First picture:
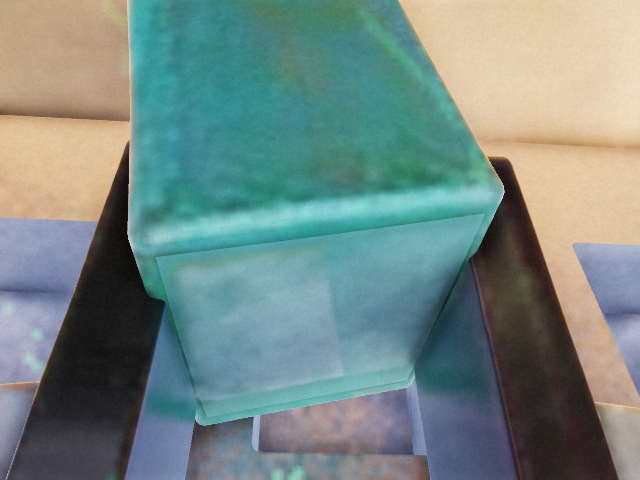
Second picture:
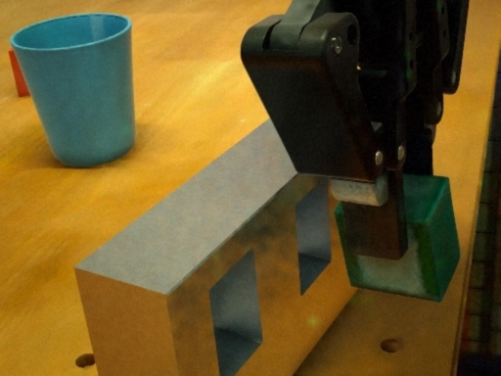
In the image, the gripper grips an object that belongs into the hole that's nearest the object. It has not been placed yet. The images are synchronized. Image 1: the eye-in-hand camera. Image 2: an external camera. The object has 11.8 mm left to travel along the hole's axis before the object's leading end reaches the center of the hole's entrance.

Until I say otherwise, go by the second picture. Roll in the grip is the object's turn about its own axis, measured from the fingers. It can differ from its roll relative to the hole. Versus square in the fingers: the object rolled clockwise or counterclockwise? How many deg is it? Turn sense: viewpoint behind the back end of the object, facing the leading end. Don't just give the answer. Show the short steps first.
Across its leading end, its midline runs from [343, 188] to [361, 264]
Square in the fingers, that would run from [348, 183] to [357, 270]
So it's rolled about 12° counterclockwise
Answer: 12 deg counterclockwise
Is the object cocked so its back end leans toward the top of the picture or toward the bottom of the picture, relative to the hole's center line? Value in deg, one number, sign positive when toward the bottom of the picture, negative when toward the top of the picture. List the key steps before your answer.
Leading end at [352, 228]
30 mm back along its center line: [424, 237]
If it were straight, that would be at [424, 243]
The difference has a component of 5.4 px toward the top of the picture
At about 2.59 px/mm, that's 5.4 / 2.59 = 2.1 mm
Its back end leans asin(2.1 / 30) = 4° that way, so its leading end points toward the bottom of the picture
Answer: -4
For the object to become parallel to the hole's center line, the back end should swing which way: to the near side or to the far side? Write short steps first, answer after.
If it were straight, the object would be seen about 69° from end-on
It's seen about 67° from end-on
Its back end leans 69 - 67 = 2° to the near side, so its leading end points to the far side
Answer: Far side
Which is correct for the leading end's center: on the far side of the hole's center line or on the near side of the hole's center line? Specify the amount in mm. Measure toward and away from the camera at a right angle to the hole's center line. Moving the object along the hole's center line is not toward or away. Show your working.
The second picture: leading end at [352, 228], hole at [314, 235]
The first picture: leading end at [280, 276], hole at [347, 325]
Let g be the gap along the axis, d the offset away from the second picture's camera, and s the offset downward in the second picture
s ≈ -6.1 mm
In the second picture it looks 14.6 mm out along the axis: 0.92 g + 0.4 d = 14.6
In the first picture it looks -11.1 mm across the axis (right is positive): -0.92 d + 0.38 s = -11.1
Solving: g = 11.7 mm, d = 9.5 mm
Answer: 9.5 mm to the far side
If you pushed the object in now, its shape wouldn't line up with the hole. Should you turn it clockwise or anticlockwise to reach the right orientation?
Turn it clockwise.
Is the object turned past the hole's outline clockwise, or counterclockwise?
counterclockwise
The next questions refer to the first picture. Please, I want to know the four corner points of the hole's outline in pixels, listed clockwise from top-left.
[267, 228], [416, 235], [455, 456], [248, 452]
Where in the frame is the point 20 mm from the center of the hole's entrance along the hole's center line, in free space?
[363, 244]
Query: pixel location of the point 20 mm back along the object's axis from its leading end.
[280, 181]
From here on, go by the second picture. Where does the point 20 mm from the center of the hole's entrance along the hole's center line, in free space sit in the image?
[360, 245]
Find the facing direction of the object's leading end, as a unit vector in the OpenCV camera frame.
[-0.86, -0.10, 0.51]
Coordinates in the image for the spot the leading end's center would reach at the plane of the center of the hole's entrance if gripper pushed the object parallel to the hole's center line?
[326, 222]
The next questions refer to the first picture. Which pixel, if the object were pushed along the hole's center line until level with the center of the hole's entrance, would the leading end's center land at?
[279, 321]
